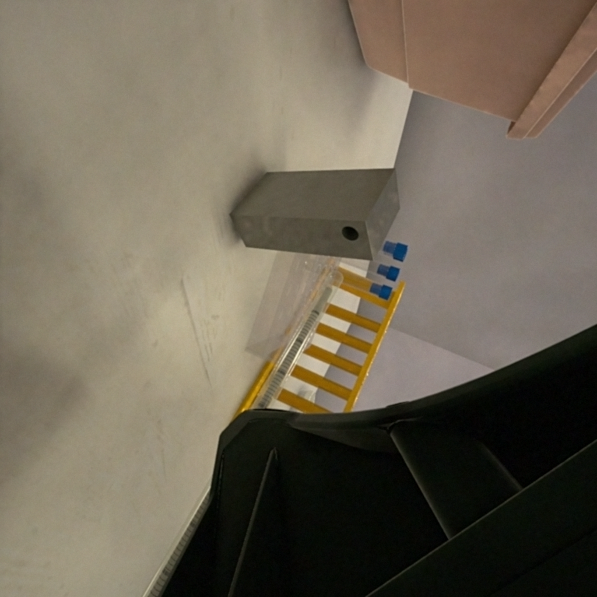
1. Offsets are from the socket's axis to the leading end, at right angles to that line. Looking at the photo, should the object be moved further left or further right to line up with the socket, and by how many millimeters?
Further left, 4 mm
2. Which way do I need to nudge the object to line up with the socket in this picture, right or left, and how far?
Left, 4 mm
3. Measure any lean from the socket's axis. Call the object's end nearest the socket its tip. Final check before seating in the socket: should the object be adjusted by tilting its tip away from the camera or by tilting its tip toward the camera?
It should be adjusted by tilting its tip 8.9° away from the camera.
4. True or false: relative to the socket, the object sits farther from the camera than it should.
False
